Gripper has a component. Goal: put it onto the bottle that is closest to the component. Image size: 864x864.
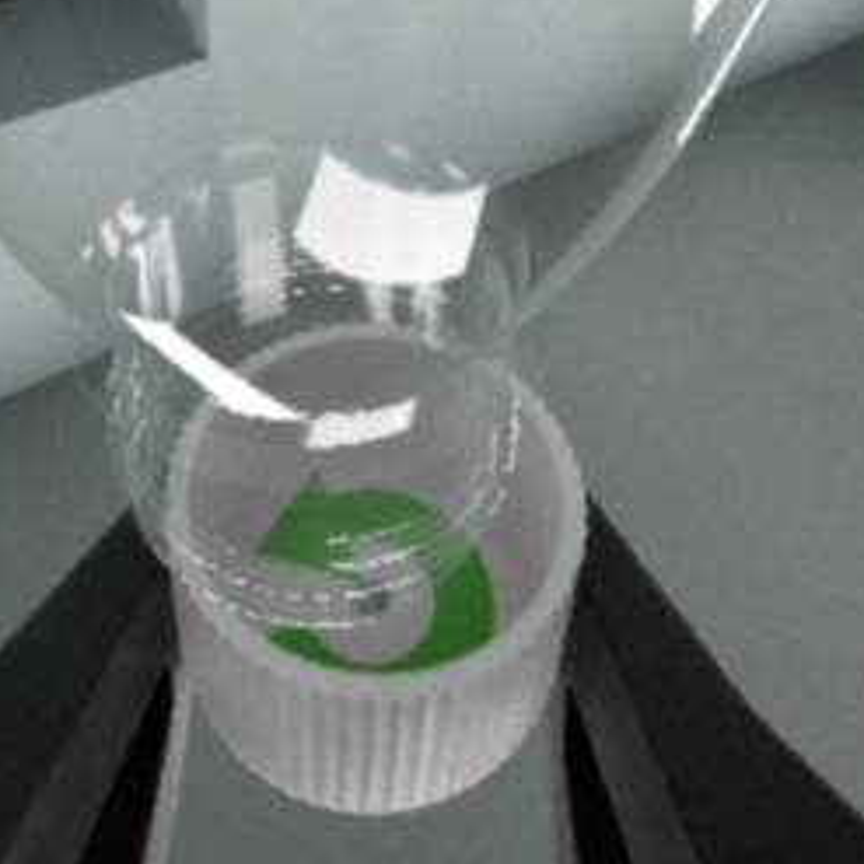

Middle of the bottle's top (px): [315, 453]
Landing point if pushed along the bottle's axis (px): [375, 465]

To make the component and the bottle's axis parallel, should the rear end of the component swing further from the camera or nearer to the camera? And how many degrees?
Nearer, 1°

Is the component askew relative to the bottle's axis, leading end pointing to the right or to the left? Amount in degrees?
Right, 1°

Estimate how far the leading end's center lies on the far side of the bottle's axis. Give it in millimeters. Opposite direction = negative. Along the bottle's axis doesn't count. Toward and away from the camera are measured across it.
-1

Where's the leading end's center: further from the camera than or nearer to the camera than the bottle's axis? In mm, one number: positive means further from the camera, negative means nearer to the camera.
-1
